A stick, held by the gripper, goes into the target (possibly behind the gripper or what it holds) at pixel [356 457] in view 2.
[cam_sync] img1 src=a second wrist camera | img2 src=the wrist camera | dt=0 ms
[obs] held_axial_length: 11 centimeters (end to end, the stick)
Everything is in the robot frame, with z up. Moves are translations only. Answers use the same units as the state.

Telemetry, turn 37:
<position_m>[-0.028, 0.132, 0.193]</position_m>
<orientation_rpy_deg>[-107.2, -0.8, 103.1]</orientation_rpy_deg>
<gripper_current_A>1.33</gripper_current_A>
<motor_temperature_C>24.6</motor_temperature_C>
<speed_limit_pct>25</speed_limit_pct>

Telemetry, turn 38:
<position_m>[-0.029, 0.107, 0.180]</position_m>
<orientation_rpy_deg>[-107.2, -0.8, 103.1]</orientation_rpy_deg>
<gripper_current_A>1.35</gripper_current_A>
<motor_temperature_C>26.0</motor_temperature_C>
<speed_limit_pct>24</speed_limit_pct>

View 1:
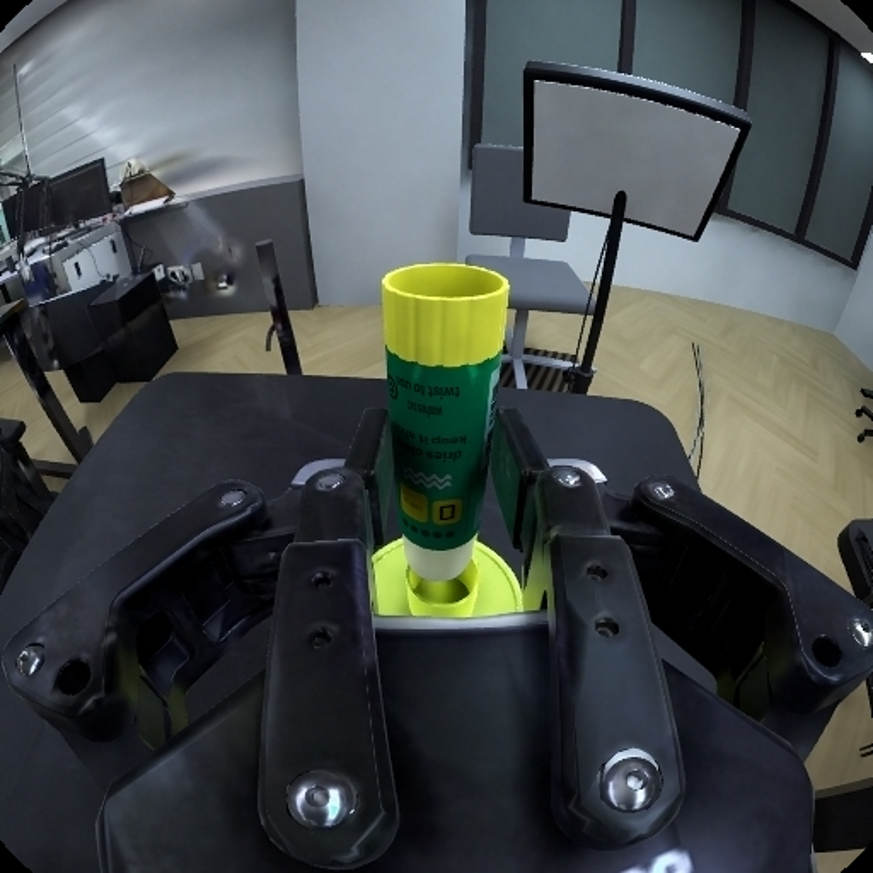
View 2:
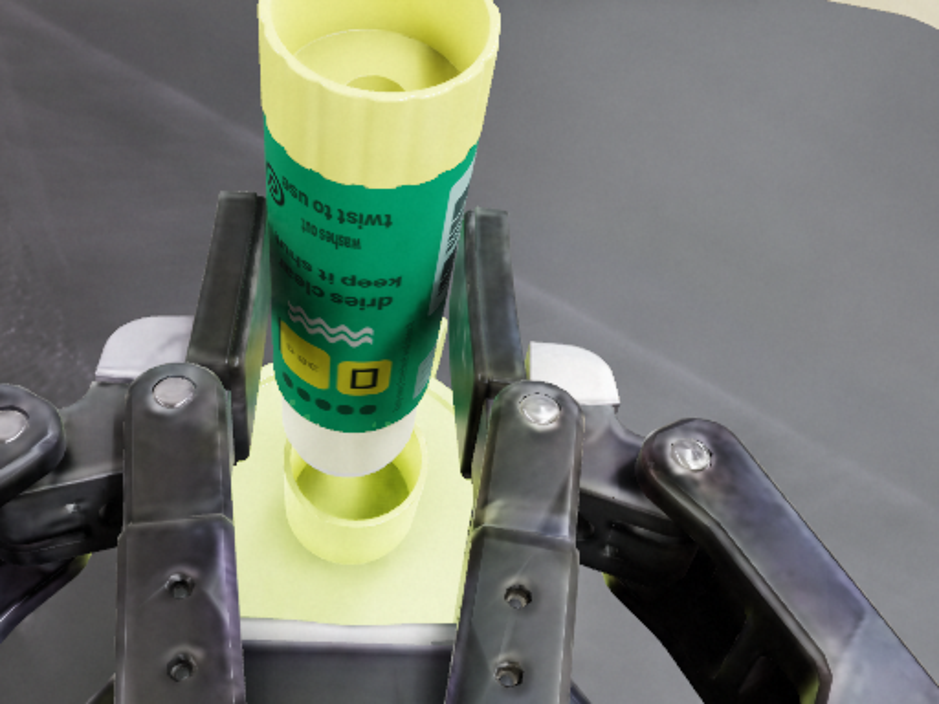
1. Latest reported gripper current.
1.35 A
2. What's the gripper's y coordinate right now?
0.107
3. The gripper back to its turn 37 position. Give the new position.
[-0.028, 0.132, 0.193]
